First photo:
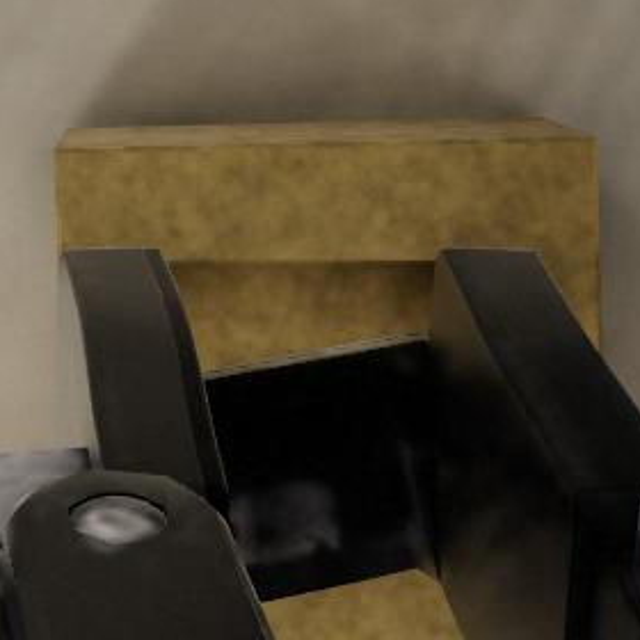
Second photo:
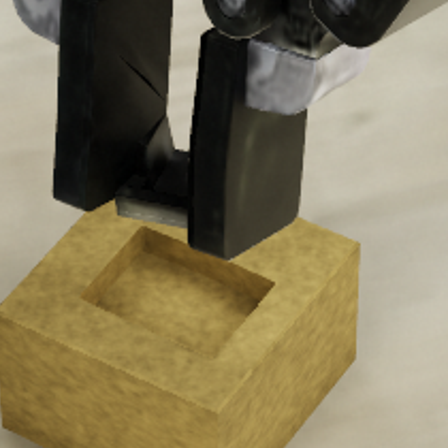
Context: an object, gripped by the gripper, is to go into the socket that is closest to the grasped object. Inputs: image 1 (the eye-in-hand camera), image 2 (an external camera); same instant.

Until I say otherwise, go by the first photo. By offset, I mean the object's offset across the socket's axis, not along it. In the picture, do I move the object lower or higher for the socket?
Move it higher in the picture.

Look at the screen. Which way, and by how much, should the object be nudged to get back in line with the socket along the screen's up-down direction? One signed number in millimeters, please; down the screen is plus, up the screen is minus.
-3 mm

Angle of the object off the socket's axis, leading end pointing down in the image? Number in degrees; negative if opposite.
1

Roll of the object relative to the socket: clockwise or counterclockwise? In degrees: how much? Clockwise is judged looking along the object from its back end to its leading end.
10° counterclockwise

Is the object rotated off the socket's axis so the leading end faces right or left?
Left

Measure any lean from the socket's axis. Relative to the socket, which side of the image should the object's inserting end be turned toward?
Right
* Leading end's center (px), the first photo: (286,472)
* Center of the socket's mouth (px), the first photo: (308,385)
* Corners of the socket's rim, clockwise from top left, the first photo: (140,262), (470,255), (478,511), (148,514)
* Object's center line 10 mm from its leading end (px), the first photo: (313,500)
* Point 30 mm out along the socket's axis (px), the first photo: (336,458)
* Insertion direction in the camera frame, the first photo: [0.08, 0.00, 1.00]
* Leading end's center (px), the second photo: (199,194)
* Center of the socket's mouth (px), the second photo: (176,290)
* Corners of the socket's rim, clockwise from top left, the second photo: (142,224), (277,282), (212,359), (75,298)
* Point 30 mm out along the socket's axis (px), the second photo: (173,157)
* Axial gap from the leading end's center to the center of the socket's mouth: 21 mm
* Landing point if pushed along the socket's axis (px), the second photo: (200,286)
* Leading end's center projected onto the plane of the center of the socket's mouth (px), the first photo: (272,420)

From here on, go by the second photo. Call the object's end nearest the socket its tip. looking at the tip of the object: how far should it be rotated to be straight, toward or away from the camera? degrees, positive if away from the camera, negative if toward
+3°

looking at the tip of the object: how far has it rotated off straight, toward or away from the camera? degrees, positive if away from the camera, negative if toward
-3°
